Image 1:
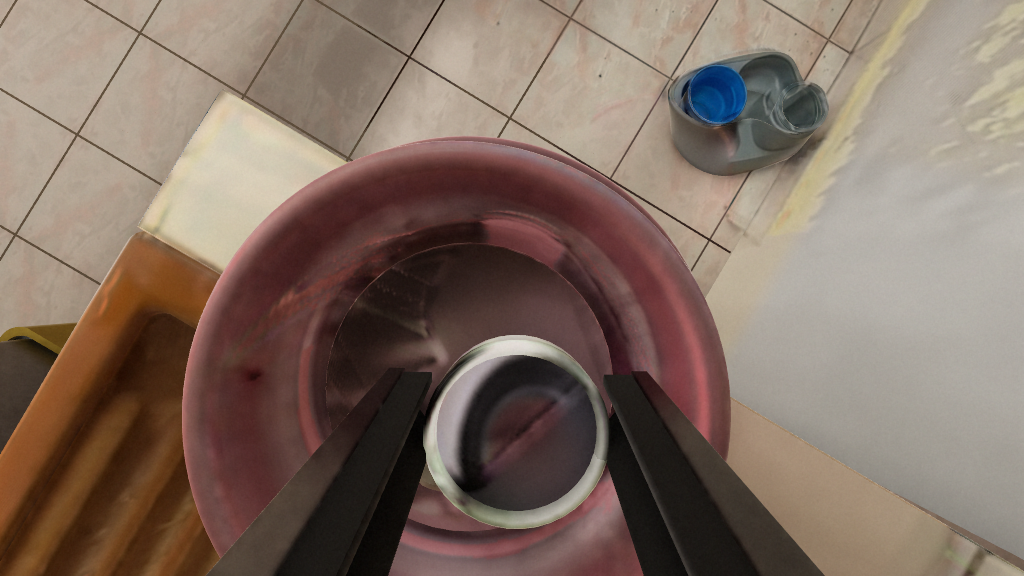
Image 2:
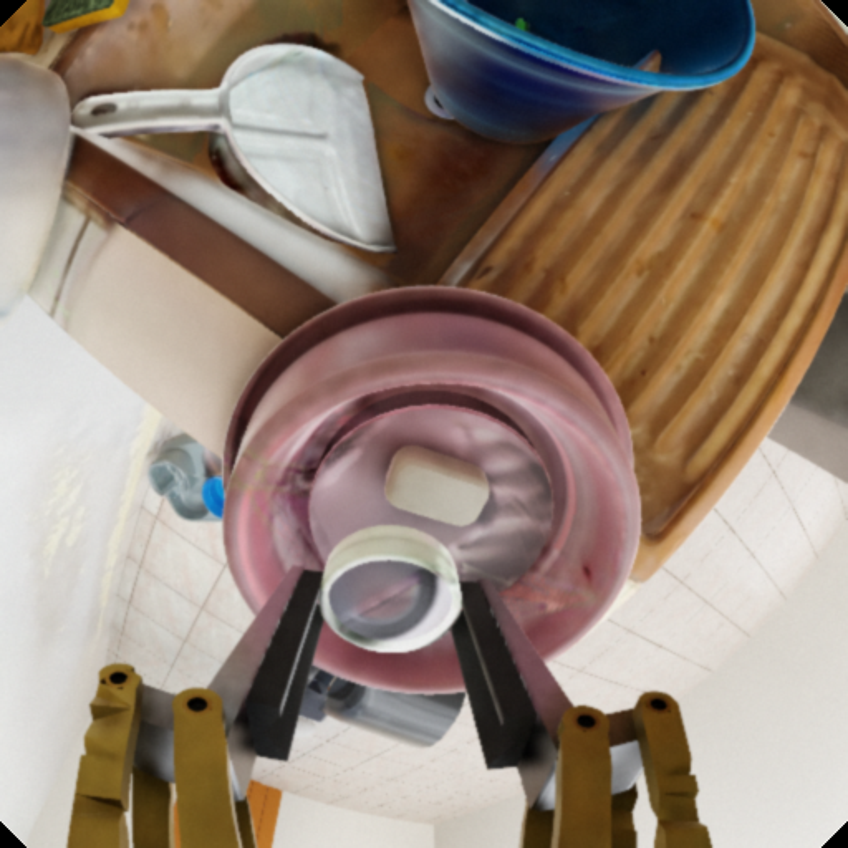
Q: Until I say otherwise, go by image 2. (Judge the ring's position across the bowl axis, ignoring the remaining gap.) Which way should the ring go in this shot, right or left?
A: It should go right.

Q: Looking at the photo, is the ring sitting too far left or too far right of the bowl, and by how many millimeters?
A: Too far left, 16.6 mm

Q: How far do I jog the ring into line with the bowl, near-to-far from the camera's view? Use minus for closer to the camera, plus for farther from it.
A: +3.0 mm

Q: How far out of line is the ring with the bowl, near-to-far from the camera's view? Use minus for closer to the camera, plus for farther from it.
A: -3.0 mm
